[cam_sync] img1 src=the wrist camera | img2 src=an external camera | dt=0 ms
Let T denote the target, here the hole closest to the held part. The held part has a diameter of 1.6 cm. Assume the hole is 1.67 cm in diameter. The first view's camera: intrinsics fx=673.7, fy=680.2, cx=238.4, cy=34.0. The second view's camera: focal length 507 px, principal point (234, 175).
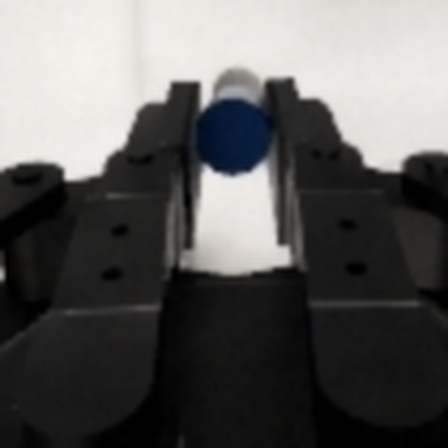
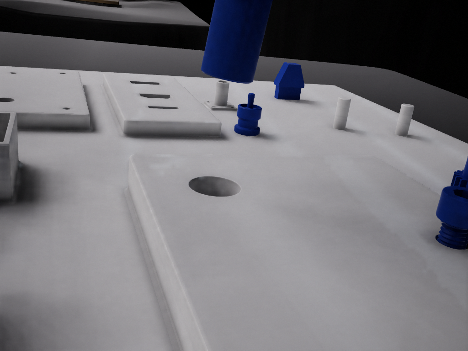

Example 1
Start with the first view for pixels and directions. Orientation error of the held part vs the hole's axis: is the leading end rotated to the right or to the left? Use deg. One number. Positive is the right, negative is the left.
0

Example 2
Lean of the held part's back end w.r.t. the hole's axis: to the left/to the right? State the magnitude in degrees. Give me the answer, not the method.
0°

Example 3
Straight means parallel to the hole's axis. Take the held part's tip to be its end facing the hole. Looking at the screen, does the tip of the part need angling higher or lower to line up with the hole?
Higher

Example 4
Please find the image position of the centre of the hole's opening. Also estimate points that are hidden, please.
(238, 92)

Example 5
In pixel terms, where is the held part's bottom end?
(235, 114)

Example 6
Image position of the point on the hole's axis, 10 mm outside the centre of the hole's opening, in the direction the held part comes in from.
(237, 97)

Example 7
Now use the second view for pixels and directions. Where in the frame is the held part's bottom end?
(226, 76)

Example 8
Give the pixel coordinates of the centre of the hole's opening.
(214, 185)

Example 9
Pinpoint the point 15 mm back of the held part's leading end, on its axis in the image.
(238, 26)

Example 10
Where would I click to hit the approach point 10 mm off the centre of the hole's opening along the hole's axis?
(218, 156)

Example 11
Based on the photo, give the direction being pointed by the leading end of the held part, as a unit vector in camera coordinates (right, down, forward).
[-0.23, 0.92, 0.32]

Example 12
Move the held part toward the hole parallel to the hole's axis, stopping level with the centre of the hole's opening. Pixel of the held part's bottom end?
(214, 185)

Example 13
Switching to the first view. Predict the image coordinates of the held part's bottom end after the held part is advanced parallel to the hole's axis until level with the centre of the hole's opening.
(237, 92)
